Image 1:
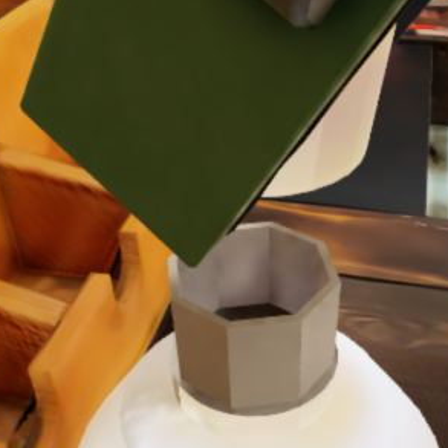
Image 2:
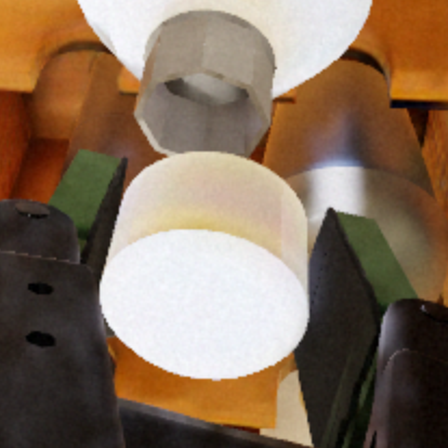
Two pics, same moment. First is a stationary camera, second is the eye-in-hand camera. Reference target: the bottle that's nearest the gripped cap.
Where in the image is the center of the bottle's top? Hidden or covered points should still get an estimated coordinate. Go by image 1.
(251, 269)
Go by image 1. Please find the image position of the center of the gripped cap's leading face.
(235, 126)
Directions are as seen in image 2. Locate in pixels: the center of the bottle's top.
(201, 119)
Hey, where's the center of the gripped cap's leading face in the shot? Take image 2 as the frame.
(212, 224)
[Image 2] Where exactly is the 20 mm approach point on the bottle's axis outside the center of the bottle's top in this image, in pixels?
(191, 195)
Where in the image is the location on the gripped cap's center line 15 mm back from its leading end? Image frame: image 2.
(204, 290)
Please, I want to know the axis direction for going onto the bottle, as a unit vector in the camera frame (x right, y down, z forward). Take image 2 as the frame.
[0.13, -0.59, 0.79]
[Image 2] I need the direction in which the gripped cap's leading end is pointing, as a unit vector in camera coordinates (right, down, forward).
[0.14, -0.49, 0.86]
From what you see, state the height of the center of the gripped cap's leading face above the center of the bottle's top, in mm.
25.9
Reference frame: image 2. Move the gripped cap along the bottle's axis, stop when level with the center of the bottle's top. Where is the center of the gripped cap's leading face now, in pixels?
(223, 122)
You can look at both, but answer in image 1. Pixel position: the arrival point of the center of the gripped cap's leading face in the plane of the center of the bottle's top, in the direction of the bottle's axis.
(240, 286)
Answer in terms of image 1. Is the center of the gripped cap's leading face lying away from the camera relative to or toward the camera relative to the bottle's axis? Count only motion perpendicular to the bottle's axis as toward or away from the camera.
toward
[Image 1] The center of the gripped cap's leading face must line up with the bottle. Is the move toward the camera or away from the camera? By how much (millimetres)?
4.1 mm away
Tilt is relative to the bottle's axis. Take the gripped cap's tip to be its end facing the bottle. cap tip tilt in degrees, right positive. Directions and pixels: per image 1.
-6.6
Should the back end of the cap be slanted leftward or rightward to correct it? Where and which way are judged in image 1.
It should be slanted leftward.
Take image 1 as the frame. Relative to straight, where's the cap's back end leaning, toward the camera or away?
It's leaning toward the camera.
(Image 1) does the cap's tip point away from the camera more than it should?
yes
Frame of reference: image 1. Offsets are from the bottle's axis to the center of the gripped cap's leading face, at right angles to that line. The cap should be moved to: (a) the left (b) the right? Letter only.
b
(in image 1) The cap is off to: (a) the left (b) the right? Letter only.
a
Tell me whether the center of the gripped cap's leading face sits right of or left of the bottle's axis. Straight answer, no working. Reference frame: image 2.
right
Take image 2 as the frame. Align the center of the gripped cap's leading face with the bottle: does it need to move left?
yes
